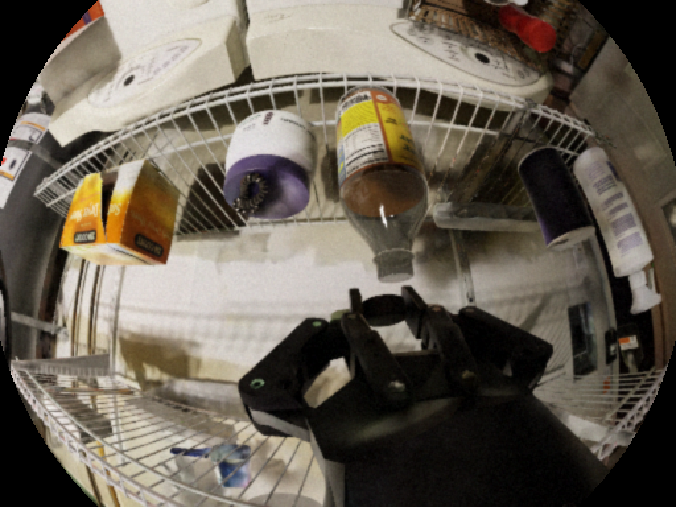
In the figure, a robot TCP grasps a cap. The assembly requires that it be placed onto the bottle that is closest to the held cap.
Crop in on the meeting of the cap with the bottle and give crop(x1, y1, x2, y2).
crop(290, 220, 430, 360)
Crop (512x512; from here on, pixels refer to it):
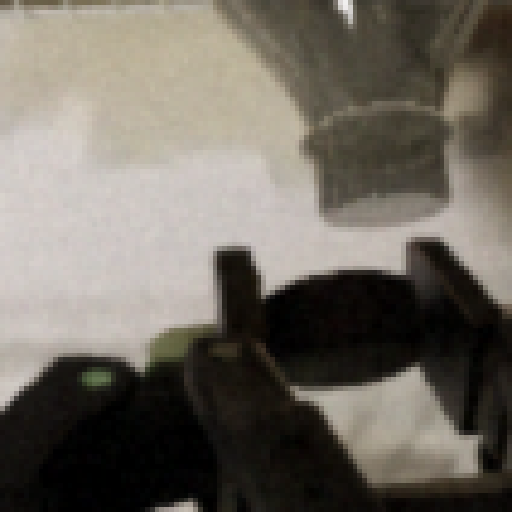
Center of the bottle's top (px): (385, 213)
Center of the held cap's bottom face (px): (337, 302)
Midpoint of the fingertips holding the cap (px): (327, 288)
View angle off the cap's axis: 69°
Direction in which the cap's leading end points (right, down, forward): [-0.04, -0.83, 0.56]
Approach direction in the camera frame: [-0.02, -0.93, 0.37]
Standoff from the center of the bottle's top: 14.5 mm
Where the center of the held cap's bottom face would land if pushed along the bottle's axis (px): (331, 227)
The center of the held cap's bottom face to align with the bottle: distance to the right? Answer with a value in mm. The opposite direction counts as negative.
10.1
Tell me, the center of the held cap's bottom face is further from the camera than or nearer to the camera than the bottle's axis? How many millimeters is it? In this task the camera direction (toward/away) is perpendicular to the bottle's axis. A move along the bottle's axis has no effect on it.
Hard to tell from this view: probably between 5.0 mm nearer and 10.0 mm further. A closer look or another angle would help.
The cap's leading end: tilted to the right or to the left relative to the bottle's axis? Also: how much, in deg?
4° left
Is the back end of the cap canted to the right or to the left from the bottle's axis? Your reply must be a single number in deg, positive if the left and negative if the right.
-4
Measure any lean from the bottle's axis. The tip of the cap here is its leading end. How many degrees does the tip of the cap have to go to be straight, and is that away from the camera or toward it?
12°, toward the camera
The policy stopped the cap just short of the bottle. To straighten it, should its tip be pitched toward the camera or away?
Its tip should be pitched toward the camera.
